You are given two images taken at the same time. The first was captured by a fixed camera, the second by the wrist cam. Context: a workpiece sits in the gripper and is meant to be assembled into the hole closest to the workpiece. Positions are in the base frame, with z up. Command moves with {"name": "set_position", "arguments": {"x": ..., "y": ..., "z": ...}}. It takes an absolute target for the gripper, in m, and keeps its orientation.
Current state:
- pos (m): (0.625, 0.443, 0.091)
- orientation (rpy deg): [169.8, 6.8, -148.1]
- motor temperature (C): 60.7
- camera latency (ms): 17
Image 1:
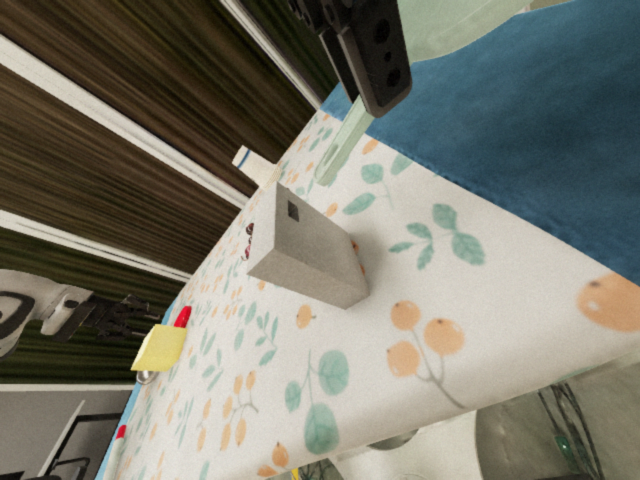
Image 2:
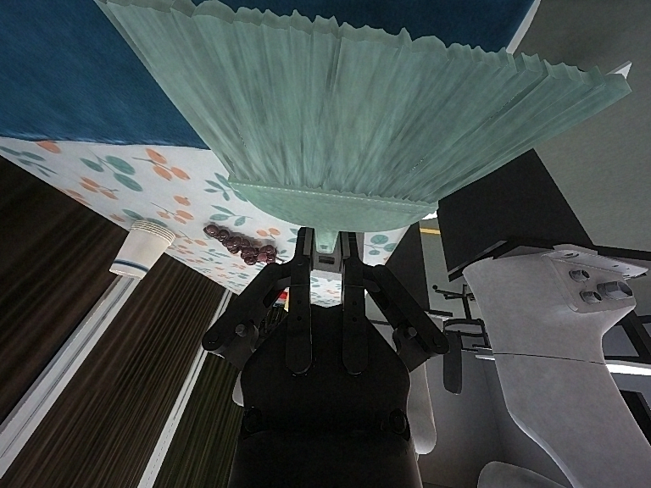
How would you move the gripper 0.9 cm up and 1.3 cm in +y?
{"name": "set_position", "arguments": {"x": 0.625, "y": 0.456, "z": 0.100}}
